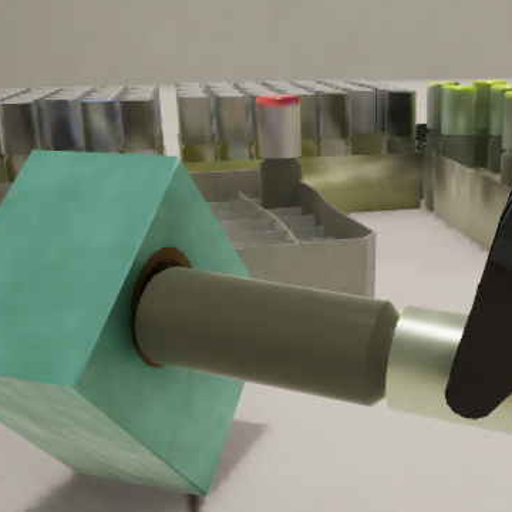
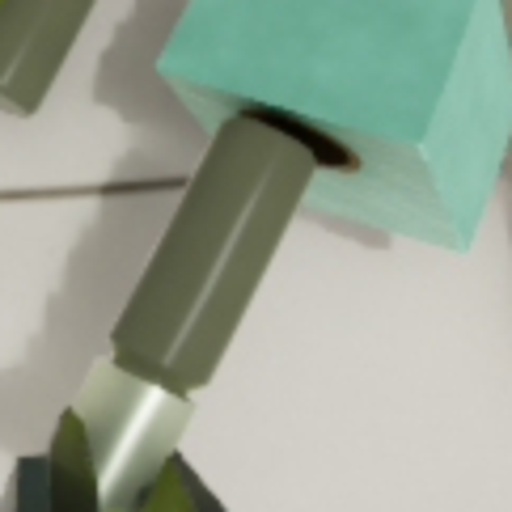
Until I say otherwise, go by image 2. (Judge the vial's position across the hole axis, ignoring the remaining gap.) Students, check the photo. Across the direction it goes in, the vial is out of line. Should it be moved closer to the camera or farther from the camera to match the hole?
Farther
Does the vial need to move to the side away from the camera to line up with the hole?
Yes
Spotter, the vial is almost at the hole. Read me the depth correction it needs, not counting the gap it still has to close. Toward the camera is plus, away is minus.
-2.2 mm
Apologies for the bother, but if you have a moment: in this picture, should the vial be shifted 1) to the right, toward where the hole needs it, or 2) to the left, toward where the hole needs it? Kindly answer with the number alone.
1
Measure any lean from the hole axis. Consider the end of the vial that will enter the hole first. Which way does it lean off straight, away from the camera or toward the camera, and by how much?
Toward the camera, 3°
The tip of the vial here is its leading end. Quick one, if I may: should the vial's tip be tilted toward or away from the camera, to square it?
Away
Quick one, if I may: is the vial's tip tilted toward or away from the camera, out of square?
Toward
